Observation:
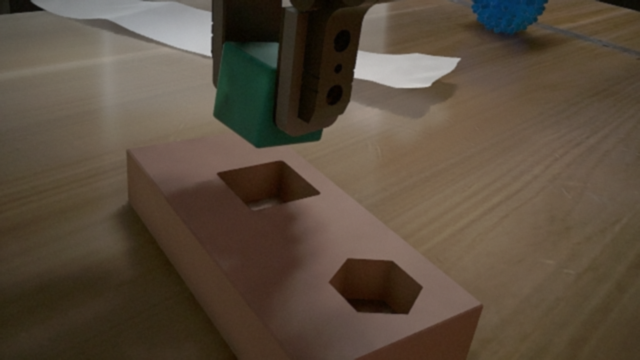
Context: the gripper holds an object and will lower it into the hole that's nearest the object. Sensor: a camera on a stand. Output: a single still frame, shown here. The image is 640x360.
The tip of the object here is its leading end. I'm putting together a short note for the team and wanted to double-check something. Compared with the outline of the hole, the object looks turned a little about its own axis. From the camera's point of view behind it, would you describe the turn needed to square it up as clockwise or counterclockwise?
Clockwise

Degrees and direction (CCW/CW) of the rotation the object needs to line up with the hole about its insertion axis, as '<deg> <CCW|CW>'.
6 CW

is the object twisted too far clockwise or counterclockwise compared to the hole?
counterclockwise

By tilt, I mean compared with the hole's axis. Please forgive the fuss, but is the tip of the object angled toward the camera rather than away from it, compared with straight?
Yes

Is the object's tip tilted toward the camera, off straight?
Yes.

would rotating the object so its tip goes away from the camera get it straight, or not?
yes

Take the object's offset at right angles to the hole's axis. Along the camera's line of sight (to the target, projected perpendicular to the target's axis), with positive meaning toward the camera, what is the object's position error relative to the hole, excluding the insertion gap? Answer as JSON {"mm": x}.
{"mm": 4}

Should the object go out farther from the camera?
Yes

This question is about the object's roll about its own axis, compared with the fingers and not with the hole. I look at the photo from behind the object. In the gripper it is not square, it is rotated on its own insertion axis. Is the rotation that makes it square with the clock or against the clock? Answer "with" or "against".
against

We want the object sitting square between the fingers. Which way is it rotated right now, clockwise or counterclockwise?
Right now it's rotated clockwise, by 2°.

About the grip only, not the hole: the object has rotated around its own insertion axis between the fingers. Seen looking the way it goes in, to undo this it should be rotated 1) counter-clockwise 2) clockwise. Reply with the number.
1

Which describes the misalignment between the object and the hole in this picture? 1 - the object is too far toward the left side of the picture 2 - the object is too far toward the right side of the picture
1

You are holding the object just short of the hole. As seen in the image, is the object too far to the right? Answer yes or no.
No

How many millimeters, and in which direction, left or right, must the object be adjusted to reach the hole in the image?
2 mm, right

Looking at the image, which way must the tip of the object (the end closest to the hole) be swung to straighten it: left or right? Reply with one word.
right

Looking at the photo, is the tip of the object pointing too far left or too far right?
It's pointing too far left.
